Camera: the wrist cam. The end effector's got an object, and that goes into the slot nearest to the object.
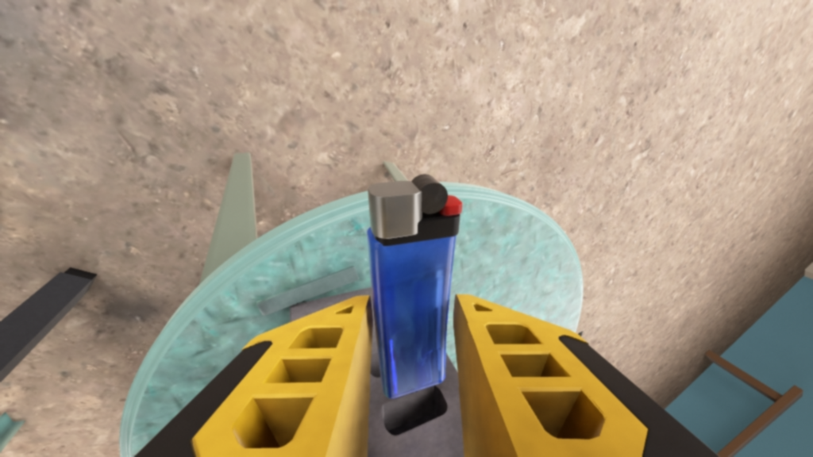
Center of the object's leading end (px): x=413, y=379
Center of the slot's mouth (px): x=415, y=409
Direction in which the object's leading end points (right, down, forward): [0.00, 0.88, 0.47]
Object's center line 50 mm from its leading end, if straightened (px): x=416, y=274
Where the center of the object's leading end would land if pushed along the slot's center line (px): x=412, y=408
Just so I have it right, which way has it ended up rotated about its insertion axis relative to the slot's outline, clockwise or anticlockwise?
Clockwise
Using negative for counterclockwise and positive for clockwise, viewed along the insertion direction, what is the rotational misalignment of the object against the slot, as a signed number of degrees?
+5°
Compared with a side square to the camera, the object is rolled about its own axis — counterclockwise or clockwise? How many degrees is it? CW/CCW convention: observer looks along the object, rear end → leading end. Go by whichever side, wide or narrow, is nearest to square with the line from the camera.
Counterclockwise, 17°
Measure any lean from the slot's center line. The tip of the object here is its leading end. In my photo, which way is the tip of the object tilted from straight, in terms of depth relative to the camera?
Away from the camera
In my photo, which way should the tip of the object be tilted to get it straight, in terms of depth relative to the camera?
Toward the camera
